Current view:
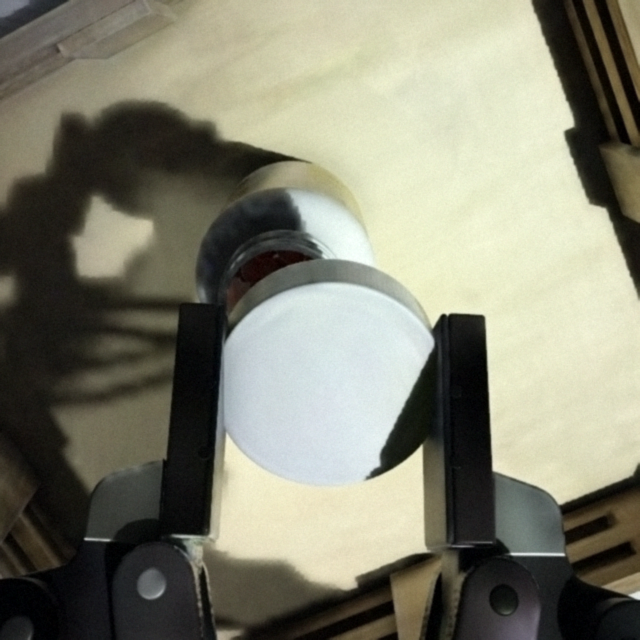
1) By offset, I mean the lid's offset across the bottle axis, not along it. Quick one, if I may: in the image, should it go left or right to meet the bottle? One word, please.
left

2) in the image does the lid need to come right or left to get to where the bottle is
left

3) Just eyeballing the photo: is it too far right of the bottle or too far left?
It's too far right.

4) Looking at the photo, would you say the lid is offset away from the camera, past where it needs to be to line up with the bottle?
No

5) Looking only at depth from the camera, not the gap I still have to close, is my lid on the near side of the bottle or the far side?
It's on the near side.

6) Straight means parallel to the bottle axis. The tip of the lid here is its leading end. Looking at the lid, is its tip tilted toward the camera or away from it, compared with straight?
toward
